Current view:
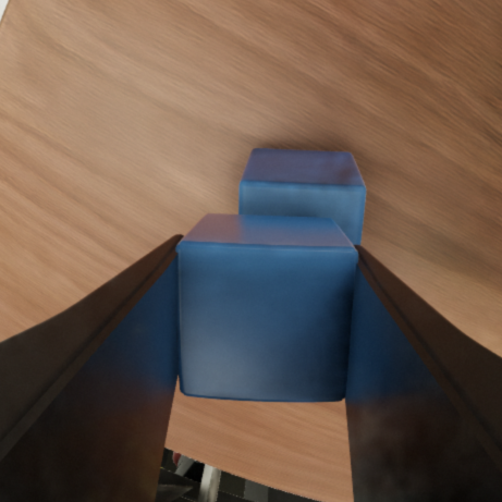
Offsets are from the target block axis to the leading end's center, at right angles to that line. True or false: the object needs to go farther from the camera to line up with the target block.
True
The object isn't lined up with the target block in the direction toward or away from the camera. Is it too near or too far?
Too near
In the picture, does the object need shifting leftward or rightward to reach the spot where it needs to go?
It needs shifting rightward.
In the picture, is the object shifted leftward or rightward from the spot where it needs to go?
It's shifted leftward.
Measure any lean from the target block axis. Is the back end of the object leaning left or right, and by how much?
Right, 2.2°
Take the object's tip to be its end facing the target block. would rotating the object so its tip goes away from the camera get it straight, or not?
no
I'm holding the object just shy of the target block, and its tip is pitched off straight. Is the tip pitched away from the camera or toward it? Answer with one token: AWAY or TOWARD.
AWAY
